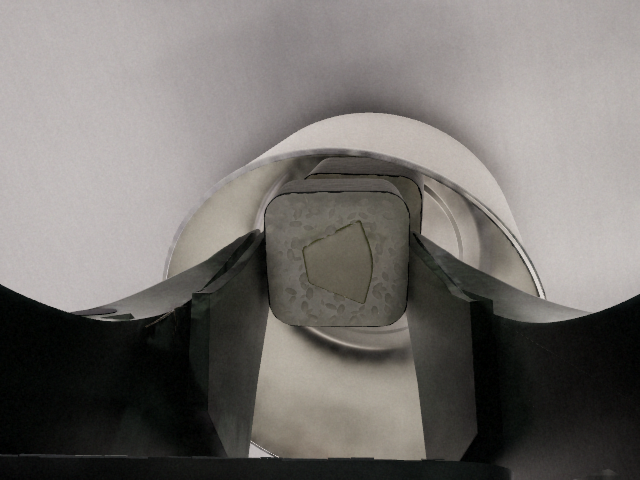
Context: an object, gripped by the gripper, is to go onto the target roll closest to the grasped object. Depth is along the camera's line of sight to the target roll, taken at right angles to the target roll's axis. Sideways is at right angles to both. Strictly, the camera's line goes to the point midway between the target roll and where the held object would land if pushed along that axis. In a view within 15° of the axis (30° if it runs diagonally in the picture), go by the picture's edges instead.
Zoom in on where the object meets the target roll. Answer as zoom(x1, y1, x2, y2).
zoom(220, 100, 470, 350)
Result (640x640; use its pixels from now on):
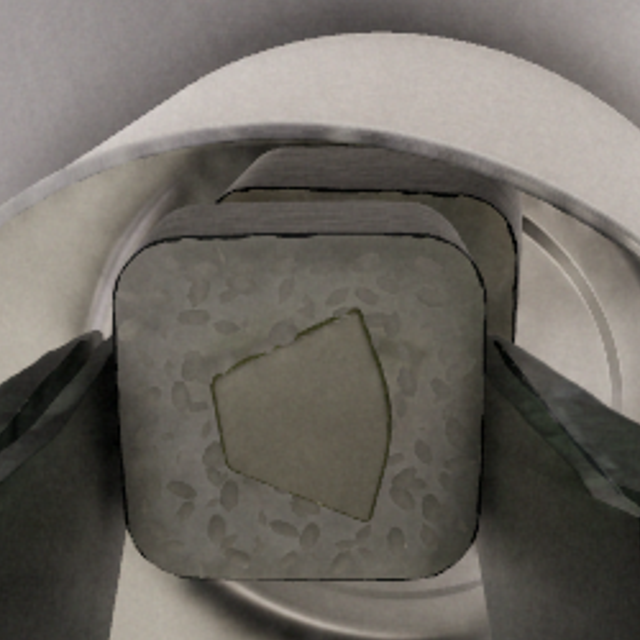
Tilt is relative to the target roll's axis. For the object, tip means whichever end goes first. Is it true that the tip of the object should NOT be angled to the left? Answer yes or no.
yes
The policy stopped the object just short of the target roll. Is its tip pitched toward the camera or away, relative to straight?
Its tip is pitched away from the camera.
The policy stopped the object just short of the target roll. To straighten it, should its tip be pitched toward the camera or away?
Its tip should be pitched toward the camera.
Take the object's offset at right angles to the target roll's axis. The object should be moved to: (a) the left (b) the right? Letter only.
b
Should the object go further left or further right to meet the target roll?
right
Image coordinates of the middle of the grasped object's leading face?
(302, 357)
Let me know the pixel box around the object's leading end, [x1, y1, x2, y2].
[138, 197, 466, 502]
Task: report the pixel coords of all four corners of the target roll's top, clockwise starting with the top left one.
(192, 185), (521, 195), (504, 496), (207, 470)
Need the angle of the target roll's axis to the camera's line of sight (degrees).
24°
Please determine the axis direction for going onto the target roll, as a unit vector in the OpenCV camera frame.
[0.23, -0.39, 0.89]
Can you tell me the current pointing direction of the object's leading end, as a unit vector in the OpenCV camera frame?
[0.06, -0.29, 0.96]
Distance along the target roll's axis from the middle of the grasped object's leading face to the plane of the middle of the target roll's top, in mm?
6.4 mm
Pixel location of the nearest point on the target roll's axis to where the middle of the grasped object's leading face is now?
(343, 362)
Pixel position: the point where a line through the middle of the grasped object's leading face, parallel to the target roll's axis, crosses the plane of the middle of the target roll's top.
(312, 338)
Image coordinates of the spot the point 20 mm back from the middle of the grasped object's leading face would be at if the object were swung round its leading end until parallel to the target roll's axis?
(268, 424)
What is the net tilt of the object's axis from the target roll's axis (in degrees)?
12°
